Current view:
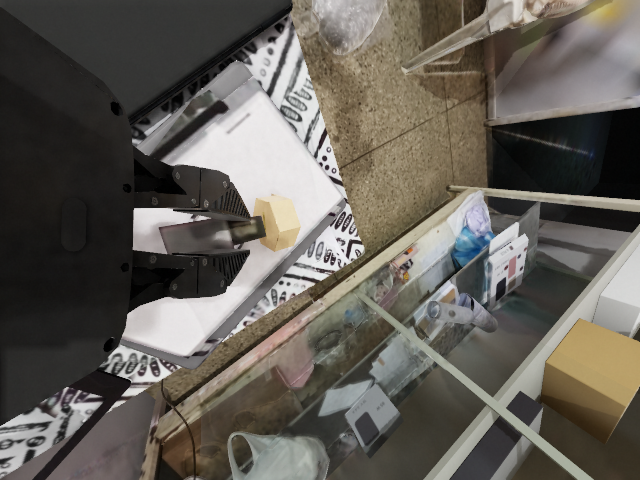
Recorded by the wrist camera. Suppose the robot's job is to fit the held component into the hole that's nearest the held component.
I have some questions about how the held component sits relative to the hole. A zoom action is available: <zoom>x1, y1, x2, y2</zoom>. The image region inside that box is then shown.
<zoom>140, 140, 300, 300</zoom>
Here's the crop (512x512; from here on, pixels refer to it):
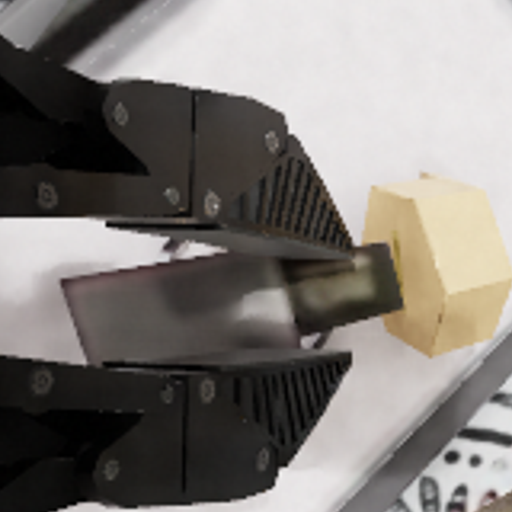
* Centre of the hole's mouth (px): (398, 271)
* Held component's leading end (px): (396, 274)
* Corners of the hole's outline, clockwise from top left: (392, 237), (398, 239), (404, 305), (399, 302)
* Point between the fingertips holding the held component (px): (307, 303)
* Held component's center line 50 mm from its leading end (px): (233, 311)
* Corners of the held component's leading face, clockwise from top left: (388, 240), (392, 240), (405, 308), (401, 308)
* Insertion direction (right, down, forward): [0.76, -0.24, 0.61]
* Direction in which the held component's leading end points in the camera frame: [0.75, -0.25, 0.61]
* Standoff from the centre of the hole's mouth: 8.3 mm
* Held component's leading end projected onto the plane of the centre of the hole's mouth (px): (419, 269)
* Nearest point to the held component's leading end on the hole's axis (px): (376, 276)
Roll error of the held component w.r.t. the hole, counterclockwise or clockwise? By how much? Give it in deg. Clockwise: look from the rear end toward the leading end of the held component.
Counterclockwise, 10.9°
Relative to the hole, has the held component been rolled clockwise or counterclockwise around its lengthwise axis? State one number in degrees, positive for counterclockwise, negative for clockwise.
+10.9
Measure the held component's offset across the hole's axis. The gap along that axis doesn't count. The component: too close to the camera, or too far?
Too close
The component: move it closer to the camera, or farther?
Farther
